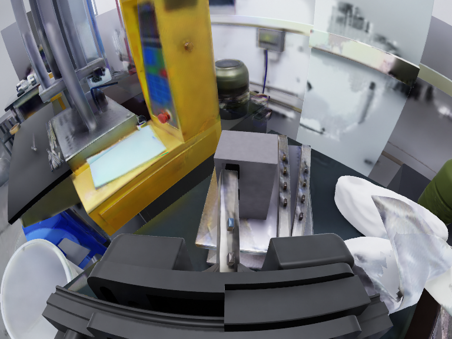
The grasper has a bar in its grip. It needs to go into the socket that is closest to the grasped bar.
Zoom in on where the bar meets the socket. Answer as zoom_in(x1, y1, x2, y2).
zoom_in(170, 150, 270, 250)
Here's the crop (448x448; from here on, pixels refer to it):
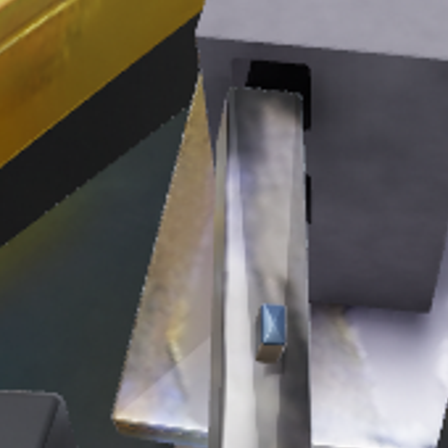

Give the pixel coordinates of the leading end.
(257, 117)

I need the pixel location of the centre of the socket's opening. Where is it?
(271, 95)

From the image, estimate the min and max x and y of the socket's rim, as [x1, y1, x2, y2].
[230, 57, 311, 131]

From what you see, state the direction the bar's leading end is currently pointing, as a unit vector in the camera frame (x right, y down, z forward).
[0.00, -0.76, 0.64]

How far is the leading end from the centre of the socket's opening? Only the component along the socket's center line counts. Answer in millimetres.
6.4 mm

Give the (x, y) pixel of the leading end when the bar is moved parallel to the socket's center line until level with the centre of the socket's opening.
(262, 95)

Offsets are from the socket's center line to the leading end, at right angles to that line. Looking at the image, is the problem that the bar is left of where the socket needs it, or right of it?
It's left of it.

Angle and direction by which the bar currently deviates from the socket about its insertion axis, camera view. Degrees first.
11° clockwise

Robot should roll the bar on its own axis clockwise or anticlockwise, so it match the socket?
anticlockwise

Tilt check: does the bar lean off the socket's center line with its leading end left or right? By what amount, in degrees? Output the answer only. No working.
left, 10 deg

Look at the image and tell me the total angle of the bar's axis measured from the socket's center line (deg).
10 deg
